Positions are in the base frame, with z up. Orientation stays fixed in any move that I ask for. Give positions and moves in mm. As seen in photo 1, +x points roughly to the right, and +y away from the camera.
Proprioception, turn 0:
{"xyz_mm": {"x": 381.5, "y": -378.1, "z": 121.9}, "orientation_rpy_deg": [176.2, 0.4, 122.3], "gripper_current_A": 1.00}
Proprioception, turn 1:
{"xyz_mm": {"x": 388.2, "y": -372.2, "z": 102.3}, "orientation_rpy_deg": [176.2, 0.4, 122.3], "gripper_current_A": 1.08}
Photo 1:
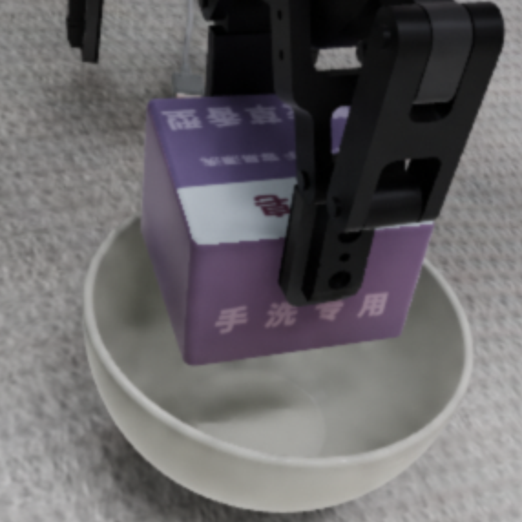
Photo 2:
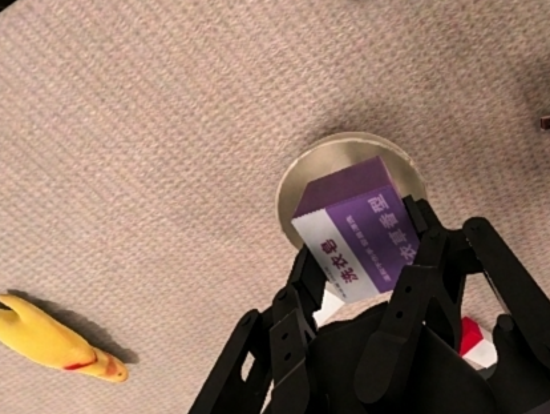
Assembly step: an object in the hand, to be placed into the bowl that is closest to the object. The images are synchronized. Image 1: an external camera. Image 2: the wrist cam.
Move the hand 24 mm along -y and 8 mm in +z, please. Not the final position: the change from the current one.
{"x": 0.0, "y": -24.0, "z": 8.0}

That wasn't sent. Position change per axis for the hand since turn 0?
{"x": 6.7, "y": 5.9, "z": -19.6}

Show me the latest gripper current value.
1.08 A

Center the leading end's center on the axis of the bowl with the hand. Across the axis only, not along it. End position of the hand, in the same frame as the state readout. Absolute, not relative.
{"x": 395.3, "y": -379.3, "z": 102.3}
